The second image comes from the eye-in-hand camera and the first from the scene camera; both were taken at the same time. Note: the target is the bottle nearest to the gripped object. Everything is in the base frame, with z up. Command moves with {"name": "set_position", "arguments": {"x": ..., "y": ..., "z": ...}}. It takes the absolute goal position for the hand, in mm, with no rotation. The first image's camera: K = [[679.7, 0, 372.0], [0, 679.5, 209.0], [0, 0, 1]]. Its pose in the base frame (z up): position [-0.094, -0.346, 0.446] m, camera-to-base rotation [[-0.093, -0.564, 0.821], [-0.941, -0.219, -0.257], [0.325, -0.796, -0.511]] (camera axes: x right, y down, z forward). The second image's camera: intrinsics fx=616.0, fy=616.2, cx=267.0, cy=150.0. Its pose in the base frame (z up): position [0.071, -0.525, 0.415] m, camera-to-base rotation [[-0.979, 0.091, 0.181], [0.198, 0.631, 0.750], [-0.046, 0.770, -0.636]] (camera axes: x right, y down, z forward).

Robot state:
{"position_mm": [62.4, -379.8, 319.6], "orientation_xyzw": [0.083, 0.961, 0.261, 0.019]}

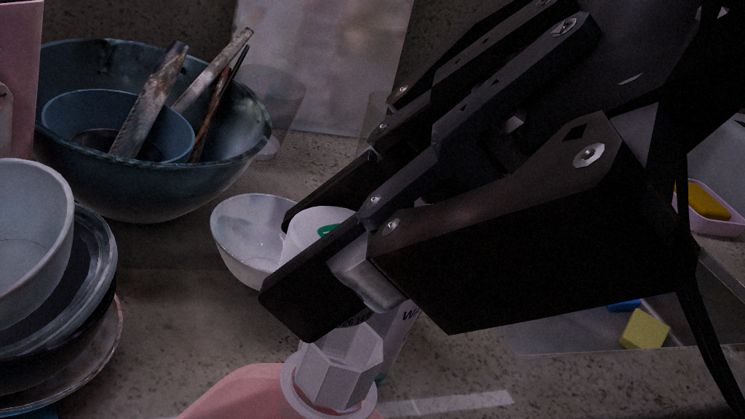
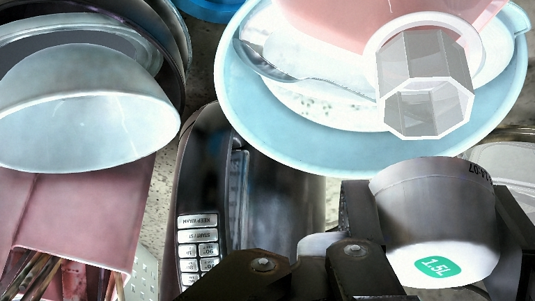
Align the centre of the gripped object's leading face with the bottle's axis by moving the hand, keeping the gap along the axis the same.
{"name": "set_position", "arguments": {"x": 61.3, "y": -391.4, "z": 319.6}}
